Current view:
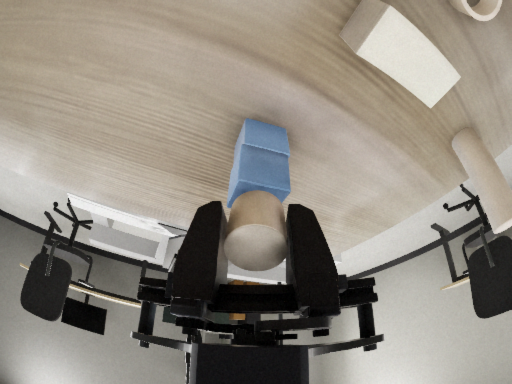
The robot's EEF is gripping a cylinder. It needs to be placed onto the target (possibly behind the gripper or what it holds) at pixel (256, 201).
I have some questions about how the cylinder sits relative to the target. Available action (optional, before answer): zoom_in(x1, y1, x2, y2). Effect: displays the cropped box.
zoom_in(190, 170, 320, 300)
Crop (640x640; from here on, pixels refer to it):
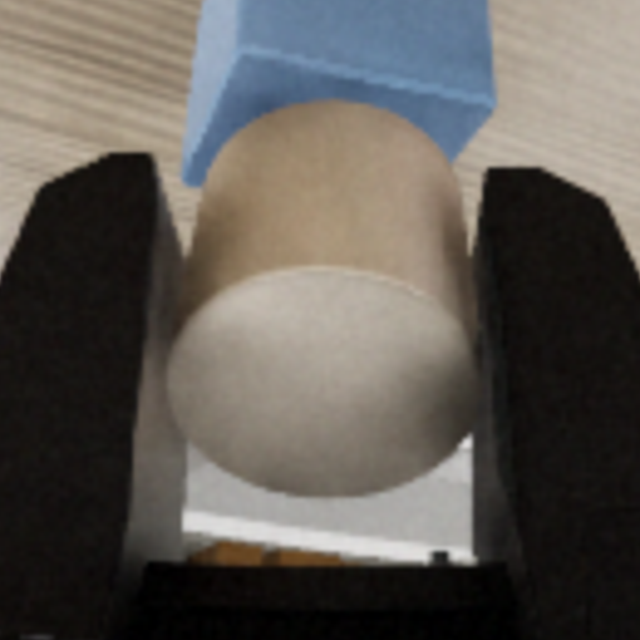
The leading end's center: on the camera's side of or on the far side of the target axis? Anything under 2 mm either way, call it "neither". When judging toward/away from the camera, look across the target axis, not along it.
neither
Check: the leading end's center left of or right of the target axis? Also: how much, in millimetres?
0.3 mm right
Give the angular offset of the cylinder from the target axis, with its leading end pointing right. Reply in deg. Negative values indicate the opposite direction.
1
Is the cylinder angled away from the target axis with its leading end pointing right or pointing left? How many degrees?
1° right
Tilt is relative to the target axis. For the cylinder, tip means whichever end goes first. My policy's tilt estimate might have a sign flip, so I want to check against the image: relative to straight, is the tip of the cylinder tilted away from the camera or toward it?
The tip is tilted away from the camera.
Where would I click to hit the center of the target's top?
(329, 153)
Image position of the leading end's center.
(332, 211)
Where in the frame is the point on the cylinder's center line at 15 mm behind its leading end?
(328, 297)
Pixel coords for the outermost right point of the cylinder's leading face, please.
(462, 214)
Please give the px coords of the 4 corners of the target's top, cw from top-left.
(235, 55), (502, 110), (403, 229), (175, 190)
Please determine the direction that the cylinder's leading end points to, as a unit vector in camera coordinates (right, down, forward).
[0.03, -0.49, 0.87]
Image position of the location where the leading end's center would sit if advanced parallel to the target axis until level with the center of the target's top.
(332, 153)
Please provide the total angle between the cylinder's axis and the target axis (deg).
26
